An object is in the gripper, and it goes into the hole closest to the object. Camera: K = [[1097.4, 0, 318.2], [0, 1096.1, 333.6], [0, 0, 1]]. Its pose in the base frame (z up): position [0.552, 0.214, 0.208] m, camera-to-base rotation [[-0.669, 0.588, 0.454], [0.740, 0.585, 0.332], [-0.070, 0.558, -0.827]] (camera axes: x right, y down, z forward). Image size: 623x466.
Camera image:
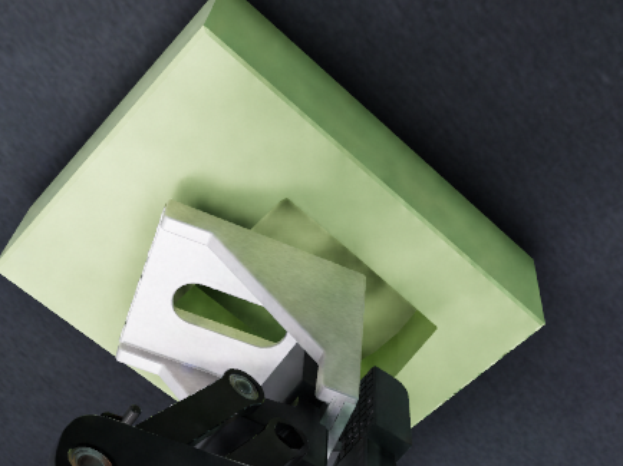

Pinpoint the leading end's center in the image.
[244, 302]
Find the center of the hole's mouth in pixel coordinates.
[306, 322]
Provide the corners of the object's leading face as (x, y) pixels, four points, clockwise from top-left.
[162, 254], [337, 317], [322, 348], [150, 287]
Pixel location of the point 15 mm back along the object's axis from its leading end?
[233, 346]
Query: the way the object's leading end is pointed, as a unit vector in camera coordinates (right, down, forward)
[0.07, -0.56, 0.83]
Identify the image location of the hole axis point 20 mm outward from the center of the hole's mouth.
[297, 382]
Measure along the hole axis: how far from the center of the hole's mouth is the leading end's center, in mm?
2.2 mm
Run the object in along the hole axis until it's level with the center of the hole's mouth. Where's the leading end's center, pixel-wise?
[245, 296]
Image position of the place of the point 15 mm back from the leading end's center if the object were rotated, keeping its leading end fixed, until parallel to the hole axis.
[233, 346]
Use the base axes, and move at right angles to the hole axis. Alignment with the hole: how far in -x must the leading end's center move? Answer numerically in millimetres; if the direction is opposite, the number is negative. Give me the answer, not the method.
3.8
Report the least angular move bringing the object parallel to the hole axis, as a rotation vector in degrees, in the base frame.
[0, 0, 0]
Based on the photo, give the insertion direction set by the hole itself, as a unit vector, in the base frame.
[0.00, 0.00, -1.00]
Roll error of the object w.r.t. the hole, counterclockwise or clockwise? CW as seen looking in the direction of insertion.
Counterclockwise
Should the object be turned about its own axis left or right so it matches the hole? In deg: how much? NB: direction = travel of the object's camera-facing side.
21° right
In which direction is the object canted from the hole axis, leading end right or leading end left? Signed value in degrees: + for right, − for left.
0
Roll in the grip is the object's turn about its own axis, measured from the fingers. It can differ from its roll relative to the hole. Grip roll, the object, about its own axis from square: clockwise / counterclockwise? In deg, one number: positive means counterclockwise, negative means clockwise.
14
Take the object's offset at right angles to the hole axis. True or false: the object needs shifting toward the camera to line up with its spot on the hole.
False
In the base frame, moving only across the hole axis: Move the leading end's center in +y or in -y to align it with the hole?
+y
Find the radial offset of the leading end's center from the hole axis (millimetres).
13.2
